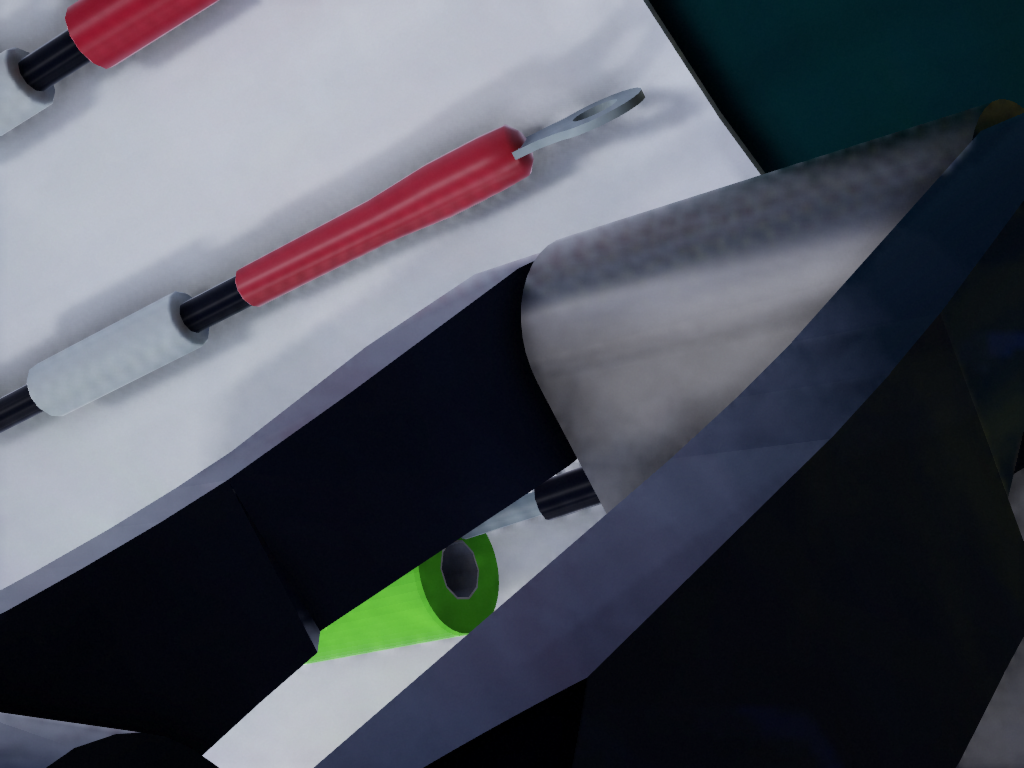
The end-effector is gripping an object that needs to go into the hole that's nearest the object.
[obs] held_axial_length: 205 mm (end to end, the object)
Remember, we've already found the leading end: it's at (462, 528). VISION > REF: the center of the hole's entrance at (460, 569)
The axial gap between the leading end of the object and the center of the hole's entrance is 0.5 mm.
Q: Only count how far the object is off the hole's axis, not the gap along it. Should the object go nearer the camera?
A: Yes
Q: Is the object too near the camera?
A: No
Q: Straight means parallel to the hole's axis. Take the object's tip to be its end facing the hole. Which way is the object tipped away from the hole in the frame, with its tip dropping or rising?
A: dropping
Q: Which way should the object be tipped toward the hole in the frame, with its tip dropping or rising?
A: rising
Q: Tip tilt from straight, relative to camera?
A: 9.4° toward the camera.
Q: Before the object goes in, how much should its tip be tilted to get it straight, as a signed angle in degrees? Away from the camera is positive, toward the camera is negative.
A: +9.4°
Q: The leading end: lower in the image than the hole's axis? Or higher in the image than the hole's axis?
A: Higher
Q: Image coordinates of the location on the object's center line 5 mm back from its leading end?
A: (502, 515)
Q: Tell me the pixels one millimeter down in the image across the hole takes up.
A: 9.6
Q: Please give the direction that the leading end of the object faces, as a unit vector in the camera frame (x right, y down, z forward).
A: [-0.86, 0.33, 0.39]
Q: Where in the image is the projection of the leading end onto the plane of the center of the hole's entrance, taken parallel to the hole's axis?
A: (458, 529)
